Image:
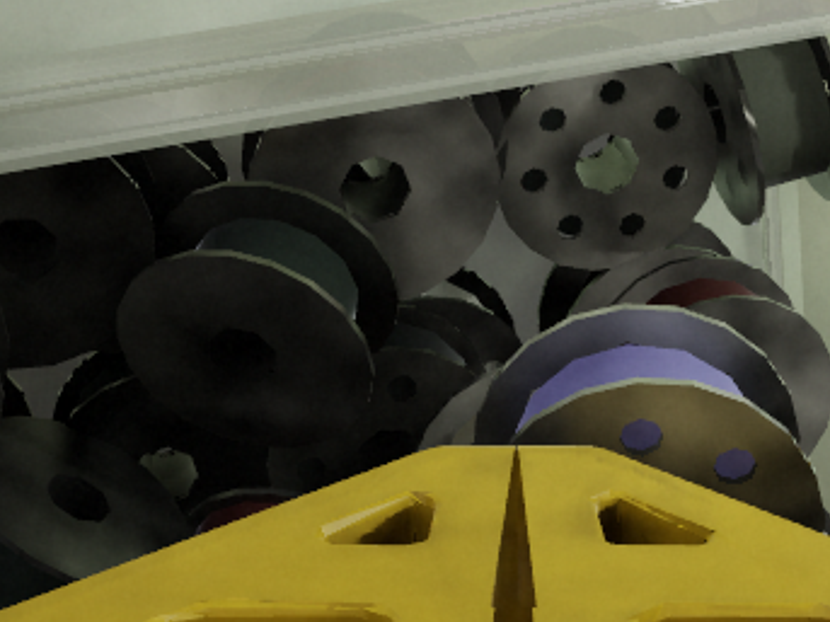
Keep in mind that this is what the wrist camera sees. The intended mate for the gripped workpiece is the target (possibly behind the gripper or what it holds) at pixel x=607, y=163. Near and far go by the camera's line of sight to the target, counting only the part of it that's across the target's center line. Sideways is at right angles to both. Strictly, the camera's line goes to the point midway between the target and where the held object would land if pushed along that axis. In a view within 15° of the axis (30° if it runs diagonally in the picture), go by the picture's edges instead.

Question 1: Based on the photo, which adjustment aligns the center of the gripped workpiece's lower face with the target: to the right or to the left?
right
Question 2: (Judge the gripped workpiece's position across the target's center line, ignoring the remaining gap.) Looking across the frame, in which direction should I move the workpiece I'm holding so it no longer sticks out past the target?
To the right.
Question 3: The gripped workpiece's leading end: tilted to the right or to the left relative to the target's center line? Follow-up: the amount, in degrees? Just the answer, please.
11° right
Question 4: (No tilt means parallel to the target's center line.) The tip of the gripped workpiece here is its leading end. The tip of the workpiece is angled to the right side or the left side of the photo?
It is angled to the right side.
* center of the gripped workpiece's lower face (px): (635, 445)
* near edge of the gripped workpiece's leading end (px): (559, 321)
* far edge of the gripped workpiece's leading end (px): (707, 563)
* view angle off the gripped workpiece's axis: 36°
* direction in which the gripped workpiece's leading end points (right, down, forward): [-0.01, -0.35, 0.94]
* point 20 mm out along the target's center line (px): (673, 259)
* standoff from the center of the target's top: 43.6 mm
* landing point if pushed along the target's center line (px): (500, 183)
